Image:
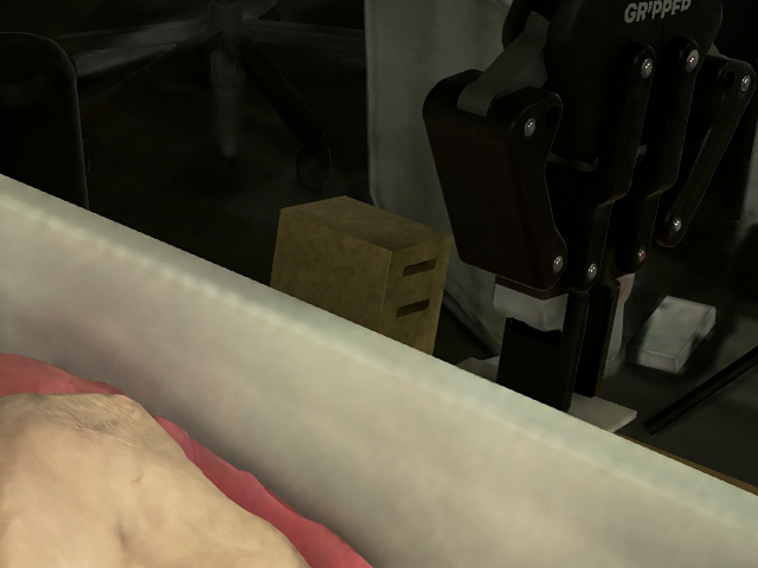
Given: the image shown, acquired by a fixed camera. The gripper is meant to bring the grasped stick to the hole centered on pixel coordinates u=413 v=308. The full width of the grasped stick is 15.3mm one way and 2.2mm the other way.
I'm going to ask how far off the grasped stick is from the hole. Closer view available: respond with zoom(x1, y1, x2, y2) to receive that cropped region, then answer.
zoom(360, 250, 670, 560)
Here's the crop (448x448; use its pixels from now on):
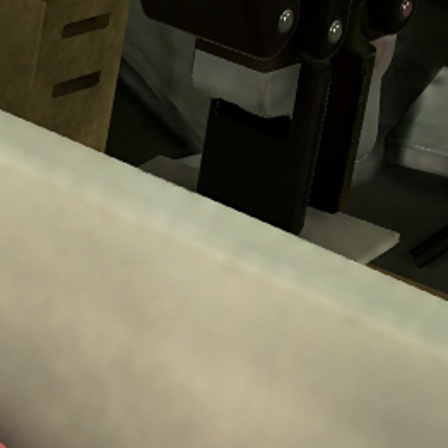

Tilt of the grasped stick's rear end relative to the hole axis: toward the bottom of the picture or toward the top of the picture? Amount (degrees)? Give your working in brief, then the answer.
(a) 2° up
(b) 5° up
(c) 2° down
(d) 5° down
Leading end at (142, 166)
50 mm back along its center line: (353, 242)
If it were straight, that would be at (350, 253)
The difference has a component of 10.7 px toward the top of the picture
At about 5.2 px/mm, that's 10.7 / 5.2 = 2.1 mm
Its rear end leans asin(2.1 / 50) = 2° that way, so its leading end points toward the bottom of the picture
So: a

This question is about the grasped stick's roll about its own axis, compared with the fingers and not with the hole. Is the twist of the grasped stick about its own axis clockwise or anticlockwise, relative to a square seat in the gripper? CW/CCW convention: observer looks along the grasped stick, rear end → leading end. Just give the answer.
anticlockwise

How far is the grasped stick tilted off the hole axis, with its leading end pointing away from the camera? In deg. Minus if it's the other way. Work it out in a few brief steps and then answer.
If it were straight, the grasped stick would be seen about 60° from end-on
It's seen about 59° from end-on
Its rear end leans 60 - 59 = 1° nearer to the camera, so its leading end points further from the camera
So: +1

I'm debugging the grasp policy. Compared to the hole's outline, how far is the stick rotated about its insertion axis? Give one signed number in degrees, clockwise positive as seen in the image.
-7°

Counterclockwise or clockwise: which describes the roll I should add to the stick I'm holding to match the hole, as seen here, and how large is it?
Clockwise, 7°.
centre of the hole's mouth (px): (76, 84)
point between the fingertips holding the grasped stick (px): (271, 215)
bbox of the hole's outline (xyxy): [51, 70, 101, 99]
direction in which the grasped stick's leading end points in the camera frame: [-0.79, -0.27, 0.56]
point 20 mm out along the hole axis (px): (154, 115)
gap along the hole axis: 21.0 mm
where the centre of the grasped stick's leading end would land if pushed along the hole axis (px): (61, 132)
